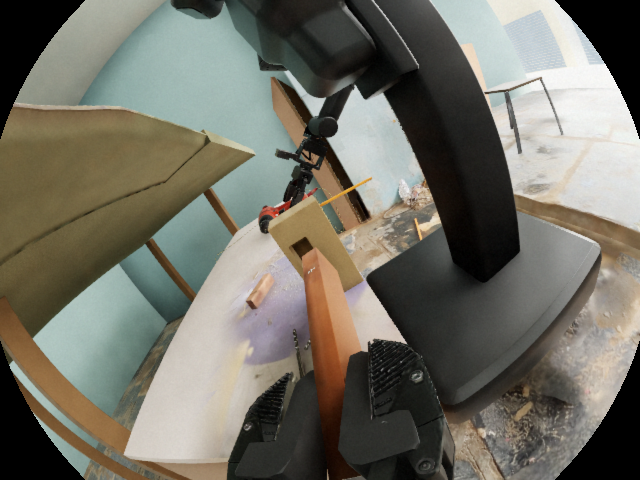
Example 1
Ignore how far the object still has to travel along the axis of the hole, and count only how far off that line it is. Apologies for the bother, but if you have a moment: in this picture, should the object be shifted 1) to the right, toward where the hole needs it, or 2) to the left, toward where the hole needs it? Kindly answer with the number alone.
2
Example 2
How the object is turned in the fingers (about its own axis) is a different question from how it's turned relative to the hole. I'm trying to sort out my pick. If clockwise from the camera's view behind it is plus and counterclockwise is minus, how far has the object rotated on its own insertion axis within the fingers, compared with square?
-8°
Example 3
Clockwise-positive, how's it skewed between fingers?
-8°
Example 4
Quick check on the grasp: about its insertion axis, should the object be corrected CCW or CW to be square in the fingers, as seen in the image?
CW
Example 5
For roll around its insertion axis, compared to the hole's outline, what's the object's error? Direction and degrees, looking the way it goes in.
Counterclockwise 7°
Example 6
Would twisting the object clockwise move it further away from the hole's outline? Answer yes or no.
No
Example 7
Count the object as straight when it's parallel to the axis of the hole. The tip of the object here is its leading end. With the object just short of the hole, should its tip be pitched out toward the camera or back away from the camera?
Back away from the camera
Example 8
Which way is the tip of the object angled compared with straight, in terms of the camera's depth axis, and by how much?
Toward the camera, 7°
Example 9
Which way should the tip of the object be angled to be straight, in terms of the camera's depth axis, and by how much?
Away from the camera, 7°
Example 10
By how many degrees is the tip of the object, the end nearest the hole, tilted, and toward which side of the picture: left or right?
4° to the right
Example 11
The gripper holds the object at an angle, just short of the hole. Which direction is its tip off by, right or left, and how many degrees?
Right, 4 degrees
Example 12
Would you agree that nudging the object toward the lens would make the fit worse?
No
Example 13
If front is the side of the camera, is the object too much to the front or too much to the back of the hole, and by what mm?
Too much to the back, 3.0 mm.
